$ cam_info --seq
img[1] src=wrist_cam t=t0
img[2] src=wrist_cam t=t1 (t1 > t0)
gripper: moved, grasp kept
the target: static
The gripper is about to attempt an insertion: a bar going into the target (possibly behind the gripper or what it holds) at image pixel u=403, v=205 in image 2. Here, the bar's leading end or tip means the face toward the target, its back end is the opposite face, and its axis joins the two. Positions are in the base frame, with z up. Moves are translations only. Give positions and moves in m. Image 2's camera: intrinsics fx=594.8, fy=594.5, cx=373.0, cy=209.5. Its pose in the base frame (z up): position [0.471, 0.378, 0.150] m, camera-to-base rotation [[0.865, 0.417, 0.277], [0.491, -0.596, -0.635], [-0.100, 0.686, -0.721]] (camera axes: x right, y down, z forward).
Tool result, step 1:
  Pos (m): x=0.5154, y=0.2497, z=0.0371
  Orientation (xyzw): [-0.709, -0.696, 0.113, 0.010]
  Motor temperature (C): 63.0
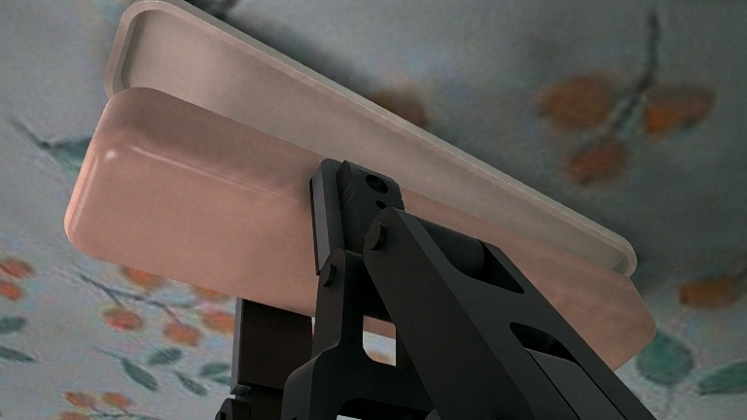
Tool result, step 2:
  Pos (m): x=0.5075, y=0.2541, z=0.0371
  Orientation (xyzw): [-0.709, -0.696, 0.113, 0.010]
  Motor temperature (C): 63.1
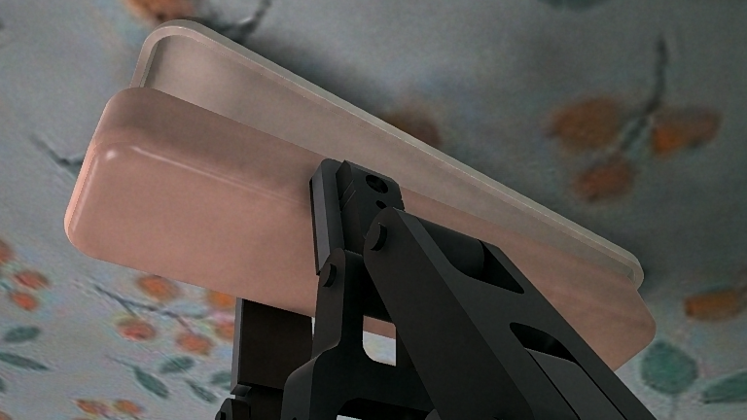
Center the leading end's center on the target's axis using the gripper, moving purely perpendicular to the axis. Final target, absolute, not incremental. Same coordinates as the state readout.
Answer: x=0.5087, y=0.2516, z=0.0371
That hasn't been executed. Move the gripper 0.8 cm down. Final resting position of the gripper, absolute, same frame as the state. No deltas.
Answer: x=0.5075, y=0.2541, z=0.0291
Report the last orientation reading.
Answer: [-0.709, -0.696, 0.113, 0.010]
